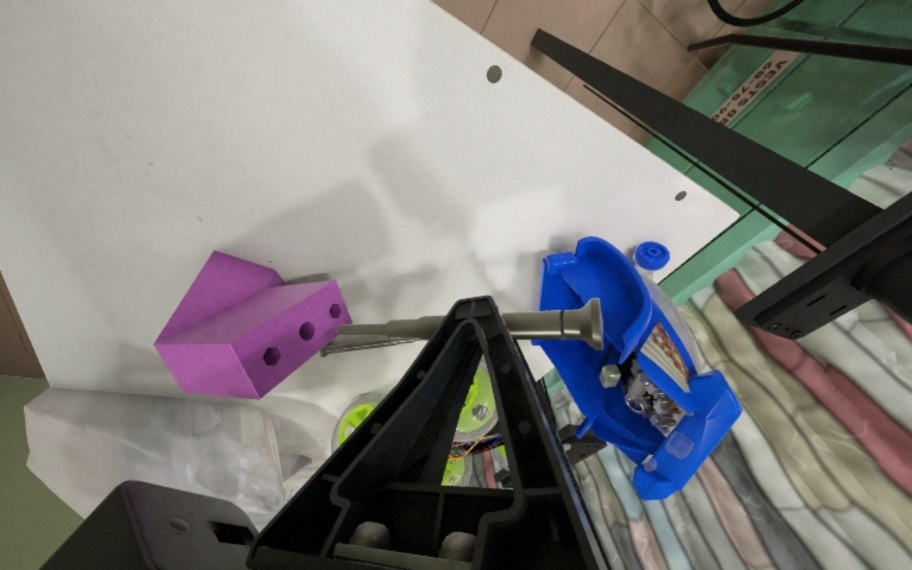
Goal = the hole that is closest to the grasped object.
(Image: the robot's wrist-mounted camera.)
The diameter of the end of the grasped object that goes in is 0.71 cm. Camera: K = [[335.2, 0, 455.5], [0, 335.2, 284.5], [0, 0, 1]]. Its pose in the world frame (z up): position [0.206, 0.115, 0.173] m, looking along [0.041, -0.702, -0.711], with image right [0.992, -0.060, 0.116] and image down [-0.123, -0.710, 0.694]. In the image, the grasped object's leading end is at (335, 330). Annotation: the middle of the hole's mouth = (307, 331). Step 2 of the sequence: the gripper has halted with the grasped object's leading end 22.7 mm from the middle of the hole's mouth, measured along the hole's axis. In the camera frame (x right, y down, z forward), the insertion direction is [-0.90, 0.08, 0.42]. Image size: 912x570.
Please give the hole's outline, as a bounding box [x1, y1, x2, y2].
[299, 322, 314, 340]
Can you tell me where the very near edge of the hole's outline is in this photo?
(299, 331)
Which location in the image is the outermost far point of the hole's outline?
(314, 331)
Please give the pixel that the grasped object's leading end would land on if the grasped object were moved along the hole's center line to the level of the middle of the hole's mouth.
(298, 331)
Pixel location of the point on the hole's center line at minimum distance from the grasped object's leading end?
(343, 330)
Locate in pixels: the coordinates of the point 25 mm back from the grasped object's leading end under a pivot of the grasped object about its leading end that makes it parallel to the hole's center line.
(383, 328)
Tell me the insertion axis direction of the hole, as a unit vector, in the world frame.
[-0.89, -0.30, -0.35]
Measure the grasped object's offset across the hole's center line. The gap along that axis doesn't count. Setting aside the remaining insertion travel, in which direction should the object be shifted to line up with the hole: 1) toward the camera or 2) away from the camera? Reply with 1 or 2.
2
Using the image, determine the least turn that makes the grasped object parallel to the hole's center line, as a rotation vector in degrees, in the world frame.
[0, 1, 0]
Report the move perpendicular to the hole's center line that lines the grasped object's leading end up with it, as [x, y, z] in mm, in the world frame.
[2.2, -3.6, -2.5]
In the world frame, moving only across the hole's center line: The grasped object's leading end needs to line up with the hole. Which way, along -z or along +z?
-z
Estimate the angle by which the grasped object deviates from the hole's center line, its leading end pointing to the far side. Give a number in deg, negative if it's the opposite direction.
+1
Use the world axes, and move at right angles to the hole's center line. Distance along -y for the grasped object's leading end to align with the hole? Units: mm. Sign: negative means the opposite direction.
+3.6
